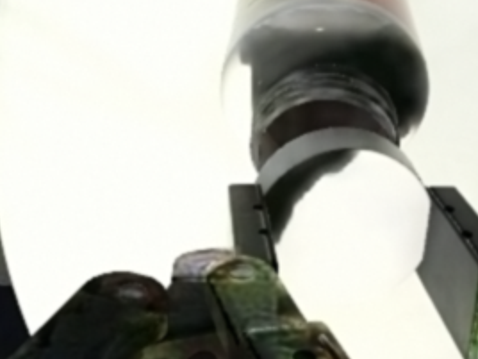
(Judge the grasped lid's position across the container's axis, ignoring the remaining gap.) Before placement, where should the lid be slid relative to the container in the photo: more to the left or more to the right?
It should be slid more to the left.

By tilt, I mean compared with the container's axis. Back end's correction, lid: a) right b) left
b

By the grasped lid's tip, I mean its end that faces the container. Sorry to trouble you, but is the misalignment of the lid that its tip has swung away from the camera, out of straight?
Yes

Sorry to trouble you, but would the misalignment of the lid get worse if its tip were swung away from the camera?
Yes

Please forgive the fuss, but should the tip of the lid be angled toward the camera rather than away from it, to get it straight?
Yes

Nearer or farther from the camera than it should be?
farther

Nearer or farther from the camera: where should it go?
nearer

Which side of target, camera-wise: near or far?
Far.
